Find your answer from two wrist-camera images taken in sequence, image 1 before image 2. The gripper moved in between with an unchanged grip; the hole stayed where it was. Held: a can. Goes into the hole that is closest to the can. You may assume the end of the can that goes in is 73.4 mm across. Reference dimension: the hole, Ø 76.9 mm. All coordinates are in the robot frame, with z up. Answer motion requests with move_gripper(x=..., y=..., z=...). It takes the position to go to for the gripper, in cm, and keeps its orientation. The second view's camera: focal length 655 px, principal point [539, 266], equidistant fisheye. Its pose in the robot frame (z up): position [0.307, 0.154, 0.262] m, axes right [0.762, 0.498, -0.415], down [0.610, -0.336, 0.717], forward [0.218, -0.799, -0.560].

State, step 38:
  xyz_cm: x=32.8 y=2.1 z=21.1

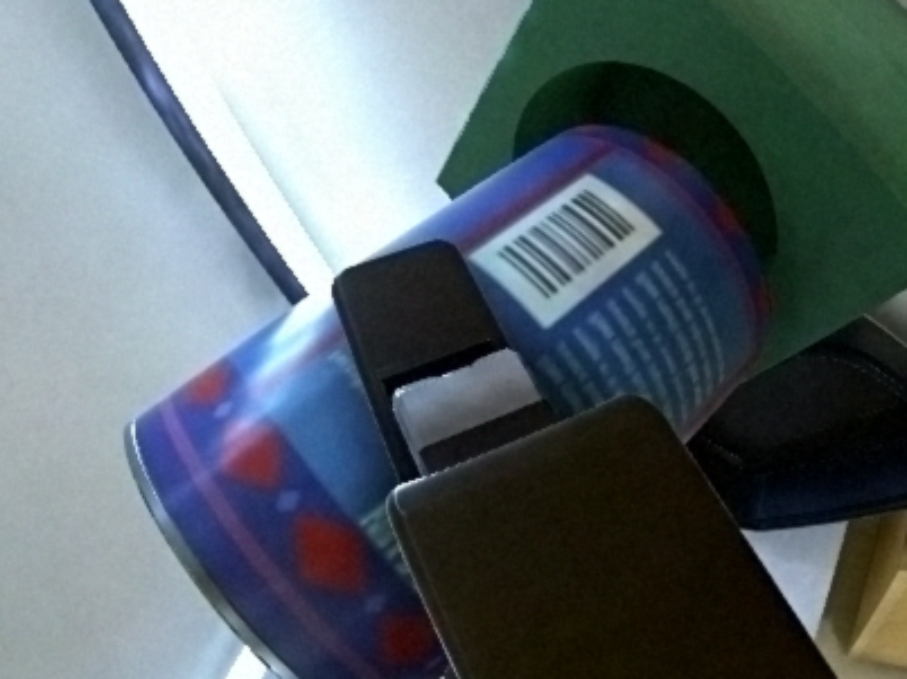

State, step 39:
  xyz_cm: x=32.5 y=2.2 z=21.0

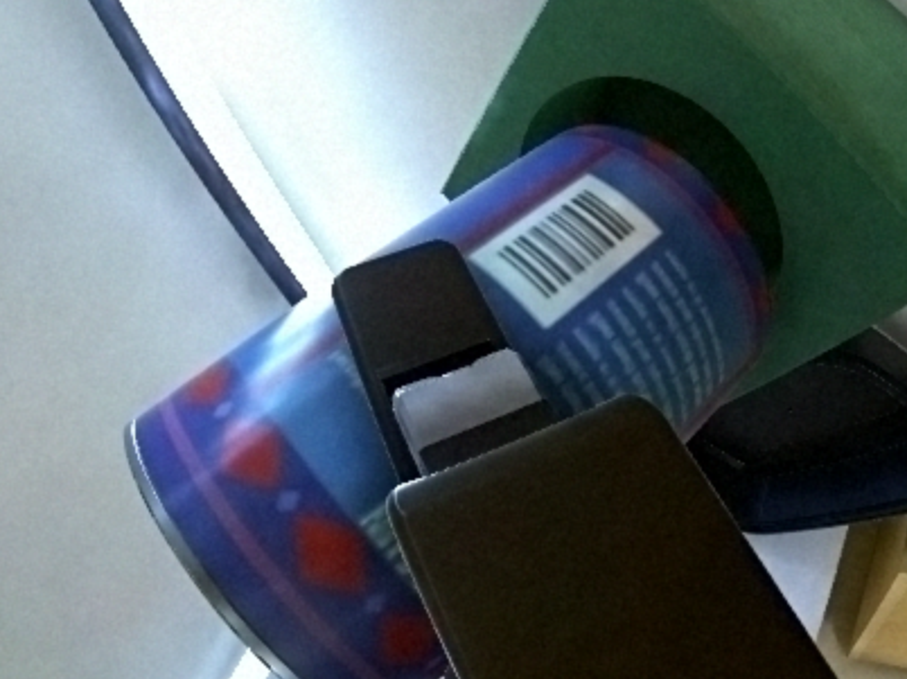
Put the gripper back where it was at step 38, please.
move_gripper(x=32.8, y=2.1, z=21.1)

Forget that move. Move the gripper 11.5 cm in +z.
move_gripper(x=32.5, y=2.2, z=32.5)
